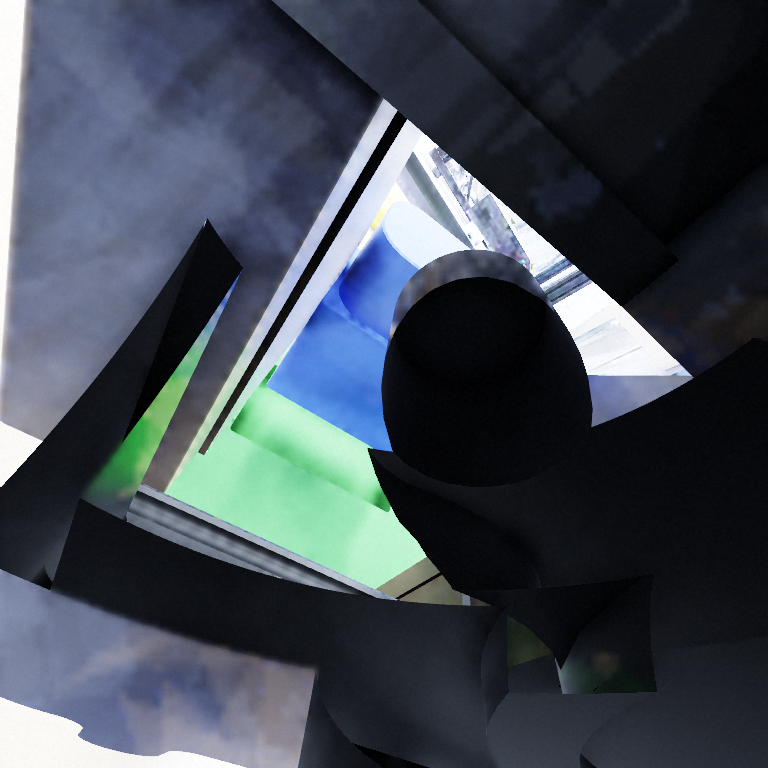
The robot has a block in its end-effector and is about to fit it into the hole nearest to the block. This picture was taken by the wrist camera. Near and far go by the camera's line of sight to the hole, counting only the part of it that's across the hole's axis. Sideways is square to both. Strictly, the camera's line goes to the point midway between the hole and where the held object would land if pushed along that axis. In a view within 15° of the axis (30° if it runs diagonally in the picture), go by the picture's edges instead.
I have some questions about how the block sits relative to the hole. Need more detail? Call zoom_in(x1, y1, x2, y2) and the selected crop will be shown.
zoom_in(160, 200, 540, 580)
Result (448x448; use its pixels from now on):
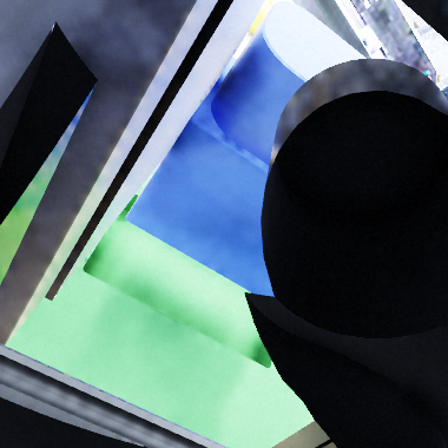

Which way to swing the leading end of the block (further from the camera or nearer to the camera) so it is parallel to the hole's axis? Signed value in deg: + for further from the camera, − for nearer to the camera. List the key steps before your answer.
Leading end at [242, 238]
10 mm back along its center line: [260, 221]
If it were straight, that would be at [260, 222]
The difference has a component of 0.4 px further from the camera
At about 2.4 px/mm, that's 0.4 / 2.4 = 0.2 mm
Its rear end leans asin(0.2 / 10) = 1° that way, so its leading end points nearer to the camera
Answer: +1

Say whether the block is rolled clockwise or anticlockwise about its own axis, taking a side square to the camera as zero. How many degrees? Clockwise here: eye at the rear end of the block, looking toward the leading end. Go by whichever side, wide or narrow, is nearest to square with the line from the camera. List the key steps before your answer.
Across its leading end, its midline runs from [147, 181] to [325, 289]
Square to the camera, that would run from [168, 161] to [316, 316]
So it's rolled about 20° anticlockwise
Answer: Anticlockwise, 20°

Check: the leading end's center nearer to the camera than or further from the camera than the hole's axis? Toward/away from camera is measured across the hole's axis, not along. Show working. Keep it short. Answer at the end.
Leading end at [242, 238], hole at [199, 278]
Gap along the axis ≈ 25.8 mm
Pushed straight in, it lands at [202, 275]
Its miss has a component of 4.4 px further from the camera
Scale that way ≈ 2.44 px/mm
Offset = 4.4 / 2.44 = 1.8 mm
Answer: Further
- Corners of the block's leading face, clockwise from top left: [167, 149], [330, 253], [320, 332], [123, 219]
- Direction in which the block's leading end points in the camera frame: [-0.55, 0.53, 0.65]
